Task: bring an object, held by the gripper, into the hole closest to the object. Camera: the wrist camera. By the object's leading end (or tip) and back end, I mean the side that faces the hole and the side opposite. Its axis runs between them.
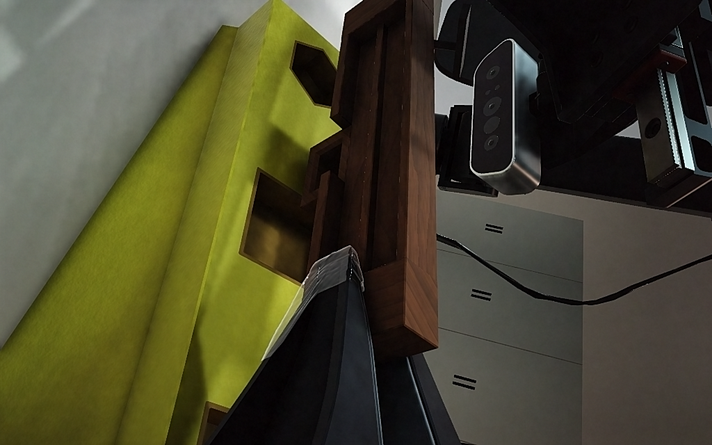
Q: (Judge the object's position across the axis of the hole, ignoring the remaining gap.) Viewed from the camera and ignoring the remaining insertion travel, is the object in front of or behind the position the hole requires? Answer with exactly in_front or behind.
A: behind

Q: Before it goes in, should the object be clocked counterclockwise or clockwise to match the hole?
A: counterclockwise

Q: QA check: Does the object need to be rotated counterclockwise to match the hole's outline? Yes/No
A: Yes

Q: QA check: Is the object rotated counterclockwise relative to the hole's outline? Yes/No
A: No

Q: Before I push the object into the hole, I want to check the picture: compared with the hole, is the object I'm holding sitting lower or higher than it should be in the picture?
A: higher

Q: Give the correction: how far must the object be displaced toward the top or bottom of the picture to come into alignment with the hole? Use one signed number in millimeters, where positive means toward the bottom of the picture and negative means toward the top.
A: +3.7 mm

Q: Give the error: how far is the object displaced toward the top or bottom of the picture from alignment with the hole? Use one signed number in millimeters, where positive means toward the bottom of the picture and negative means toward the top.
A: -3.7 mm

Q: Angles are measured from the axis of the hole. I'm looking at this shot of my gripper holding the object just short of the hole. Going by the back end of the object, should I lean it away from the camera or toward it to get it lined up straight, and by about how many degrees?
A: Toward the camera, 3°

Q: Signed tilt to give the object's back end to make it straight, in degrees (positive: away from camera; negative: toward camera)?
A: -3°
